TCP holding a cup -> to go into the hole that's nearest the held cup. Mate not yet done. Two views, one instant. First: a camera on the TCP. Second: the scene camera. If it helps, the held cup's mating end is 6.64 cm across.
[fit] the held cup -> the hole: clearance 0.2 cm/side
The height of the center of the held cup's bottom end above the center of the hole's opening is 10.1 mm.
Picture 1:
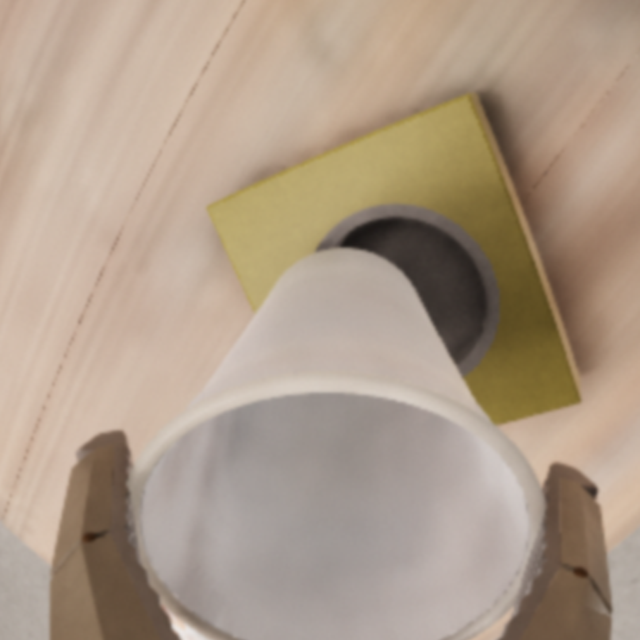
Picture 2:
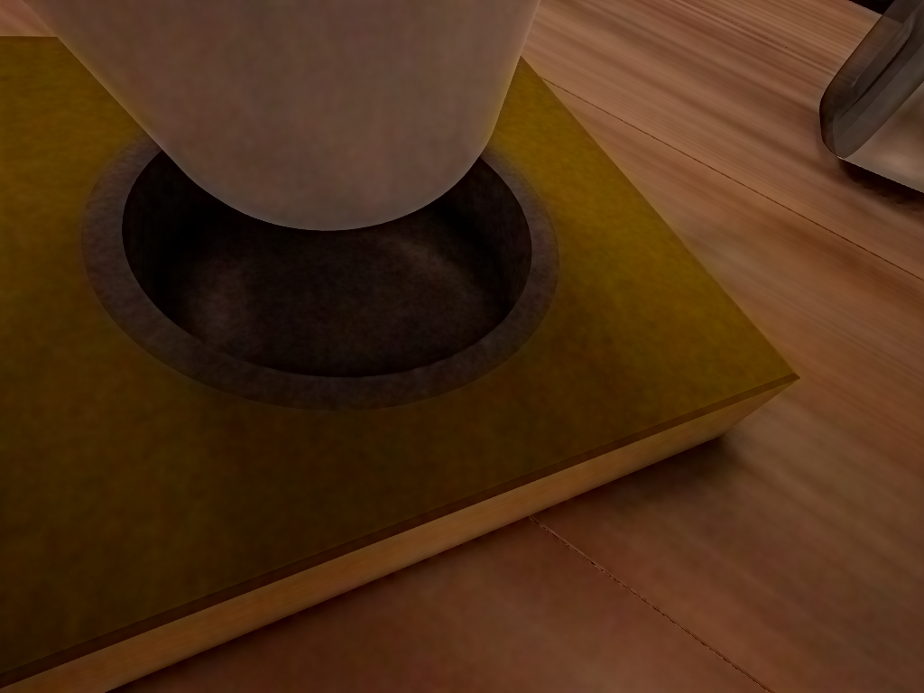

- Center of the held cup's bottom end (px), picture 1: [344, 317]
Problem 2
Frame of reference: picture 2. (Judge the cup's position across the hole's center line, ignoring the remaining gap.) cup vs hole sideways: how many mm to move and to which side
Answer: 2.3 mm, right
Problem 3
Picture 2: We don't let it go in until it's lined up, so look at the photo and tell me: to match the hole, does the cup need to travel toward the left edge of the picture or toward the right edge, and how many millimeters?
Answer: Toward the right edge, 2.3 mm
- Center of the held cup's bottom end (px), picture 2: [334, 94]
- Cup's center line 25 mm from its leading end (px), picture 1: [343, 349]
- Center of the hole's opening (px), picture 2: [346, 212]
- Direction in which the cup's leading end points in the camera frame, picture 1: [0.01, -0.50, 0.86]
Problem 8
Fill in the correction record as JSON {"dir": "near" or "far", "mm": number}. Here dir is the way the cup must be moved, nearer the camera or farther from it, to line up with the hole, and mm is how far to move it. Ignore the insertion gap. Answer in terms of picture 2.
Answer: {"dir": "near", "mm": 21.1}
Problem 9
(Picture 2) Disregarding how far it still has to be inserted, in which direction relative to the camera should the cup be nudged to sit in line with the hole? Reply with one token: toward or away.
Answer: toward
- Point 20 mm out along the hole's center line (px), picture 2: [348, 108]
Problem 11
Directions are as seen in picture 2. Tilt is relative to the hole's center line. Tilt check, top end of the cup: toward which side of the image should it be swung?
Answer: Right
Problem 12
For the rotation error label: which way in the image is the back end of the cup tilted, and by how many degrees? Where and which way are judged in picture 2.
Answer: Left, 9.3°
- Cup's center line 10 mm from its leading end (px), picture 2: [324, 46]
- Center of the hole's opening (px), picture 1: [400, 302]
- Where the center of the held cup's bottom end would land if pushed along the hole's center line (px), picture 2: [334, 142]
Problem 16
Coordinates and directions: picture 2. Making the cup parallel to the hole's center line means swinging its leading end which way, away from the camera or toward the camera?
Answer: Toward
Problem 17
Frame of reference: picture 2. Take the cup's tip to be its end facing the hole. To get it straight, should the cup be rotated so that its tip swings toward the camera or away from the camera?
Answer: Toward the camera
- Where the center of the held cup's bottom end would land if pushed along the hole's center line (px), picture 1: [351, 309]
